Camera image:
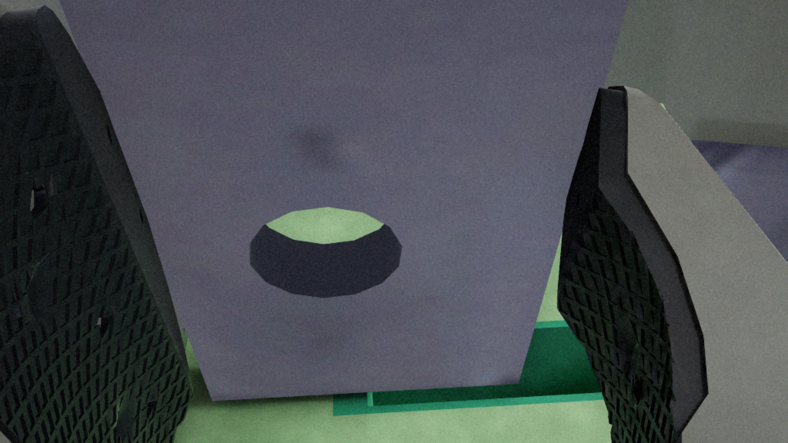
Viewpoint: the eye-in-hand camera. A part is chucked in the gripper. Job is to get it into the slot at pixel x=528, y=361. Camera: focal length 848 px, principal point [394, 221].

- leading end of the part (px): [365, 366]
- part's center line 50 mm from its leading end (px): [345, 156]
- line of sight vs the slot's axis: 36 degrees
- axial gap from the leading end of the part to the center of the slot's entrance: 3.4 mm
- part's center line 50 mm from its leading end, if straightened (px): [336, 118]

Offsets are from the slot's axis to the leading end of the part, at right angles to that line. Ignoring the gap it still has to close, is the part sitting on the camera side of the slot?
Yes

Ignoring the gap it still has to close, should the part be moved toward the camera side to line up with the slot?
No

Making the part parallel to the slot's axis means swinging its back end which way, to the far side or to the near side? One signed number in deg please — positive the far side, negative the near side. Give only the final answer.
7

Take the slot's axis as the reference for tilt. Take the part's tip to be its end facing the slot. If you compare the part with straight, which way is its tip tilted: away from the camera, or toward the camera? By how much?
Away from the camera, 7 degrees

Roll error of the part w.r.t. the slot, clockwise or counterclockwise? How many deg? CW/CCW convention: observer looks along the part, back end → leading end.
0 degrees

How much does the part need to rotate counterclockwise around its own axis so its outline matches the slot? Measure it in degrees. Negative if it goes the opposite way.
0

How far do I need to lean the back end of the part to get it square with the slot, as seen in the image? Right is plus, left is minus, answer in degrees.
-2°

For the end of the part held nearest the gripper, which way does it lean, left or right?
right
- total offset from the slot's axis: 26.9 mm
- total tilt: 8 degrees
